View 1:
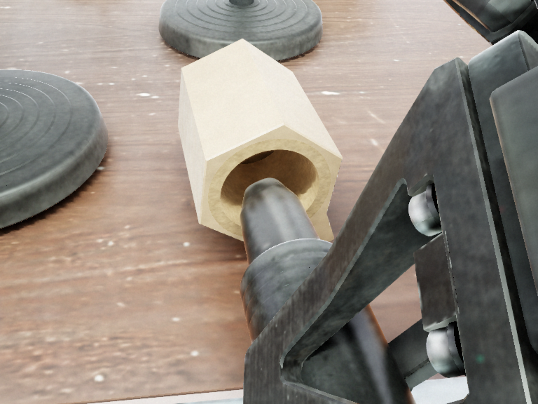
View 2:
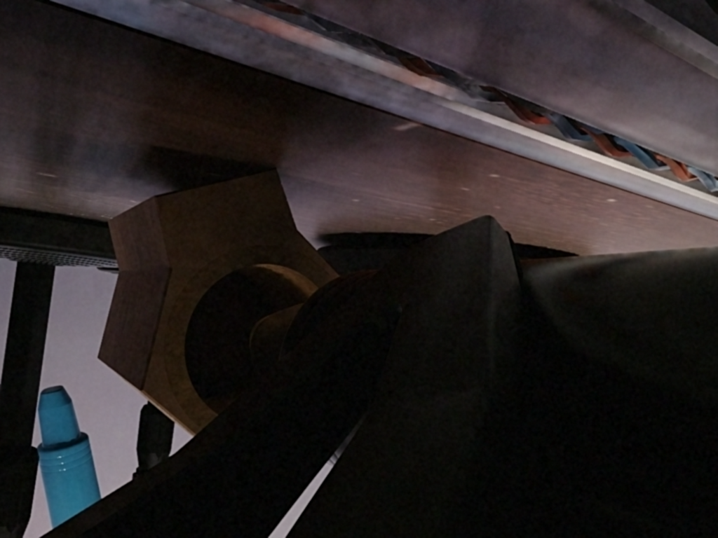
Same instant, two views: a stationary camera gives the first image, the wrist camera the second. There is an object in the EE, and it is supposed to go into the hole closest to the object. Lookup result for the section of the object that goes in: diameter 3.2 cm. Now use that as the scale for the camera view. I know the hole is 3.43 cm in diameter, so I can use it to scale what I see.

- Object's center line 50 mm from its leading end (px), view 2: (415, 379)
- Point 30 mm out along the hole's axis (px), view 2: (327, 359)
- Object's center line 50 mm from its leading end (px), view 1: (308, 318)
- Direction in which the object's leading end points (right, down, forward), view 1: [-0.23, -0.65, 0.73]
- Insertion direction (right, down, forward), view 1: [-0.24, -0.64, 0.73]
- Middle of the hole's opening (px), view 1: (270, 191)
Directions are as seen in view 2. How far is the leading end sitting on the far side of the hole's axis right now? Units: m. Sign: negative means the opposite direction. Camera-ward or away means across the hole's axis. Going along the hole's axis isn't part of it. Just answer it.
+0.0026
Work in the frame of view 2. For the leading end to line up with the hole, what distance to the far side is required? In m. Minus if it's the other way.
-0.0026
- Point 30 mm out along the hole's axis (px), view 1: (295, 255)
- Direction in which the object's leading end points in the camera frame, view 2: [-0.49, 0.03, 0.87]
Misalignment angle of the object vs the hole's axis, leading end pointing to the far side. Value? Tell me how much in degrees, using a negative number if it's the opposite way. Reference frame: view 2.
0
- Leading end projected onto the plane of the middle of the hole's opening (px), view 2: (276, 349)
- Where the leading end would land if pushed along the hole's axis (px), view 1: (263, 190)
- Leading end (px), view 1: (265, 196)
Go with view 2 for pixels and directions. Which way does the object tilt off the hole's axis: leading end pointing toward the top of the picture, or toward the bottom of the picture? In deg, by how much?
Down, 1°
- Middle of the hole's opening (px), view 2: (265, 344)
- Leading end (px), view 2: (281, 351)
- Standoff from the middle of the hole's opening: 0.0032 m
